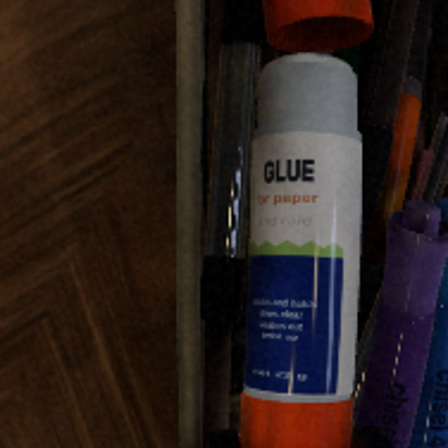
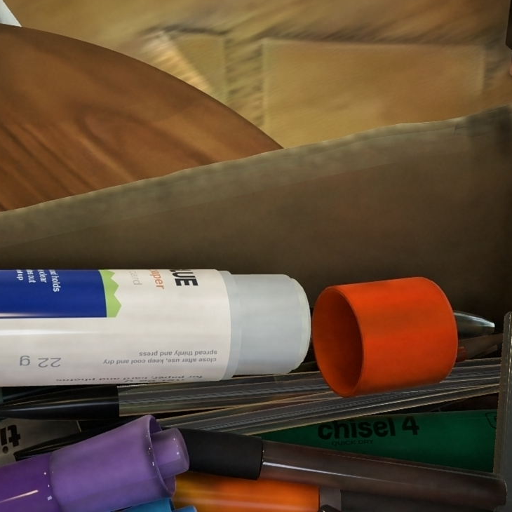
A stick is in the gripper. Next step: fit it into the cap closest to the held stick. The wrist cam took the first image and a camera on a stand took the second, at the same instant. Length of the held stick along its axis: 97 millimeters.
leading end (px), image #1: [307, 67]
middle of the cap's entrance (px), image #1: [321, 35]
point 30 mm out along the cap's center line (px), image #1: [337, 147]
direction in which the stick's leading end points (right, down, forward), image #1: [0.02, -1.00, -0.08]
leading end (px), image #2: [295, 323]
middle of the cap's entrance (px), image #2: [336, 342]
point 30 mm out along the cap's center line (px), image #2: [221, 356]
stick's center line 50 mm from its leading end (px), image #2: [89, 323]
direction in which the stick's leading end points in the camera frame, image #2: [0.96, 0.02, 0.26]
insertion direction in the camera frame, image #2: [0.94, -0.07, 0.33]
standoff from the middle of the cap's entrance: 9.6 mm
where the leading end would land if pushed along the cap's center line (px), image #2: [331, 319]
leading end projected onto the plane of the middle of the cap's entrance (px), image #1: [302, 32]
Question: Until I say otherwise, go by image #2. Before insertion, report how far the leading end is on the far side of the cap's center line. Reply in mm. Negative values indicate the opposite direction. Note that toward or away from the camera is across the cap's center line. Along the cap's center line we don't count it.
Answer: 1.4
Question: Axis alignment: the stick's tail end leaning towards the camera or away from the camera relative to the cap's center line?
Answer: away
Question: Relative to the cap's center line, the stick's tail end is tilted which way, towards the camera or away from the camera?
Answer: away
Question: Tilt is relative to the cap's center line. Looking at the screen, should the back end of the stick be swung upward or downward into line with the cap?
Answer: downward
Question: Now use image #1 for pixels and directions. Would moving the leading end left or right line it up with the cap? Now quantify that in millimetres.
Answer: right, 4.6 mm
